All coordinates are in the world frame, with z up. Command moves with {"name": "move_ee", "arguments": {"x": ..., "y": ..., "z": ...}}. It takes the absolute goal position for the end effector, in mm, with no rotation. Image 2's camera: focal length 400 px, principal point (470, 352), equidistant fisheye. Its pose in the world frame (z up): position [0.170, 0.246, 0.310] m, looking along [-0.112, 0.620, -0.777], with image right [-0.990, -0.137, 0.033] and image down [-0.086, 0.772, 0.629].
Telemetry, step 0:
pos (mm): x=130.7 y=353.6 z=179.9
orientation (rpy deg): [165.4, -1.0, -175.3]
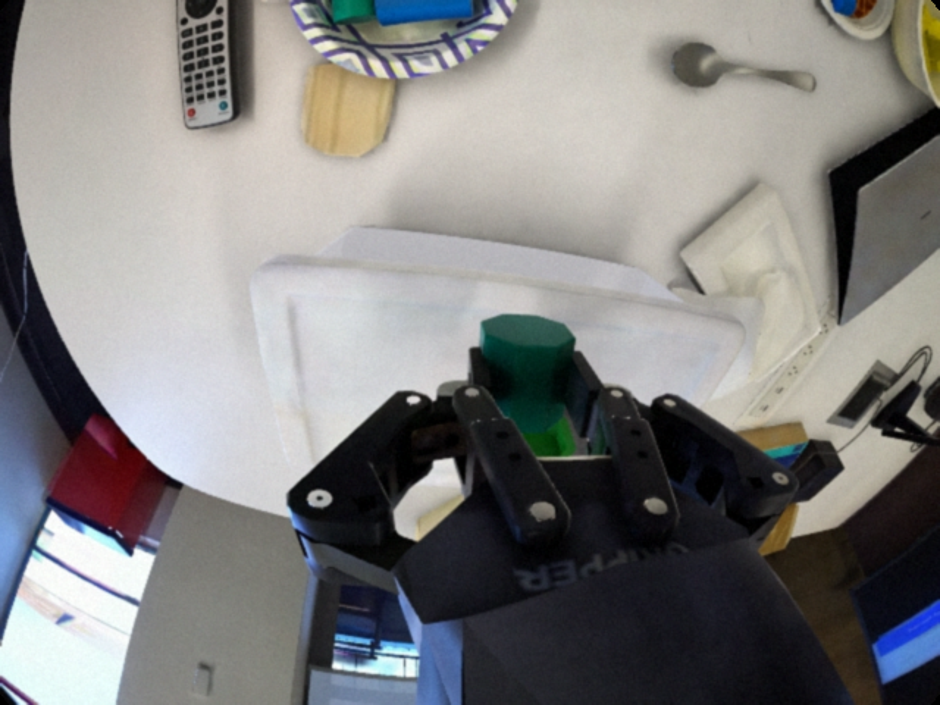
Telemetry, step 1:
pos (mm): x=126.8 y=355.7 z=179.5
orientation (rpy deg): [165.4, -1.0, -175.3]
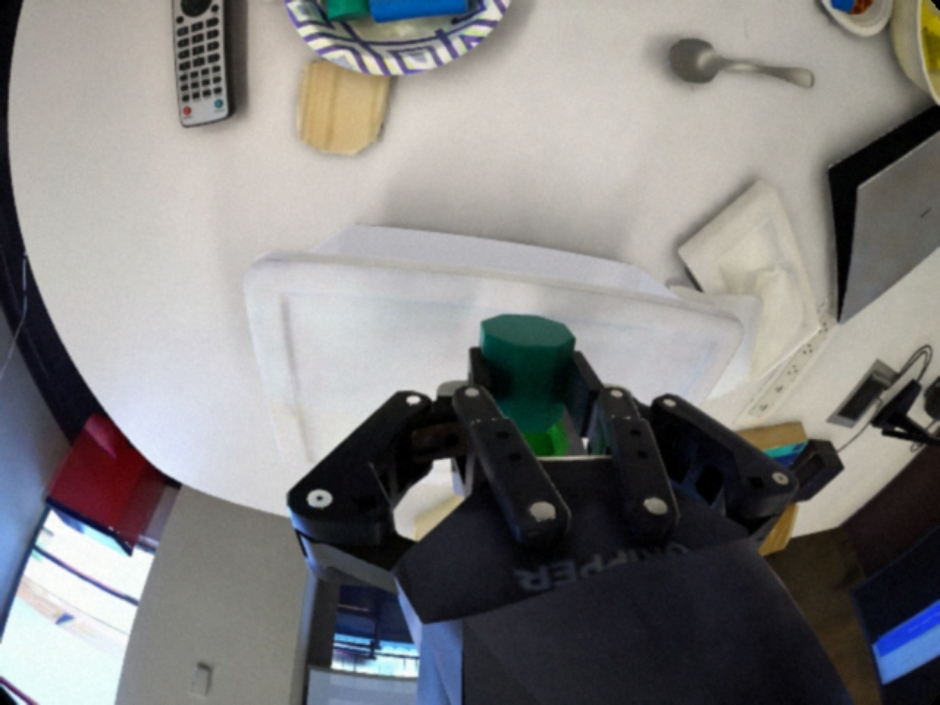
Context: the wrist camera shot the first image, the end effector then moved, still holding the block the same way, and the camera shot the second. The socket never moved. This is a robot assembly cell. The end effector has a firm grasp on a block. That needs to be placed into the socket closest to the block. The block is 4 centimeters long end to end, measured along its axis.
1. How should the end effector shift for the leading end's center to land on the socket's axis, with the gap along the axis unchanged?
{"name": "move_ee", "arguments": {"x": 127.6, "y": 355.8, "z": 184.4}}
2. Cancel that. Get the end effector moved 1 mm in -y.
{"name": "move_ee", "arguments": {"x": 126.8, "y": 354.7, "z": 179.5}}
